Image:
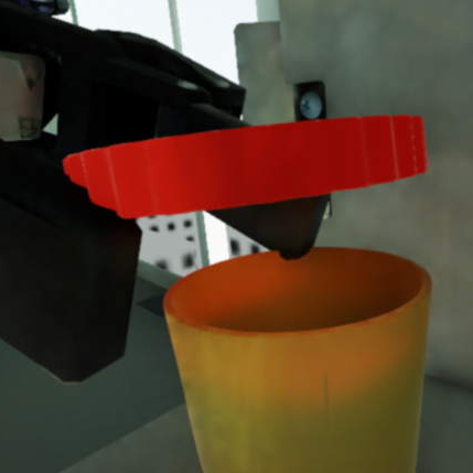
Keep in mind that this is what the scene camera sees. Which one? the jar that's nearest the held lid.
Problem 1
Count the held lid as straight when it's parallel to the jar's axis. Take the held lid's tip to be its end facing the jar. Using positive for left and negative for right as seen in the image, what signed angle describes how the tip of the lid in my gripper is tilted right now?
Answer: -4°
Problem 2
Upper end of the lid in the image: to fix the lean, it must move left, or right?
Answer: right
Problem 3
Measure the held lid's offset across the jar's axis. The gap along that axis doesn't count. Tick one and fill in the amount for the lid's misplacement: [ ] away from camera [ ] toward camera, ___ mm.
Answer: Toward camera, 5.4 mm
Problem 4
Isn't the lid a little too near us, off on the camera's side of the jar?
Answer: Yes
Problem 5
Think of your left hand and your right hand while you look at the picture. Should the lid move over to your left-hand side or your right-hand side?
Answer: It should move over to the right-hand side.
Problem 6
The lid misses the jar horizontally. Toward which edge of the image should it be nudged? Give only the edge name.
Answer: right
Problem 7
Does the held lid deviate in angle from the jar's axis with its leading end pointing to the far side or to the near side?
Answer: Near side
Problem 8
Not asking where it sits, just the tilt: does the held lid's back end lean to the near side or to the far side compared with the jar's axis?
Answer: Far side
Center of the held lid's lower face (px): (262, 190)
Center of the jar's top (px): (300, 279)
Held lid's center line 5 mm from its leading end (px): (257, 157)
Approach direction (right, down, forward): [0.04, 0.97, 0.23]
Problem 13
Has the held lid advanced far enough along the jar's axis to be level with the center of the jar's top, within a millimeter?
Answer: No
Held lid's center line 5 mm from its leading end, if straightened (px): (259, 157)
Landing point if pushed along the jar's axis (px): (271, 292)
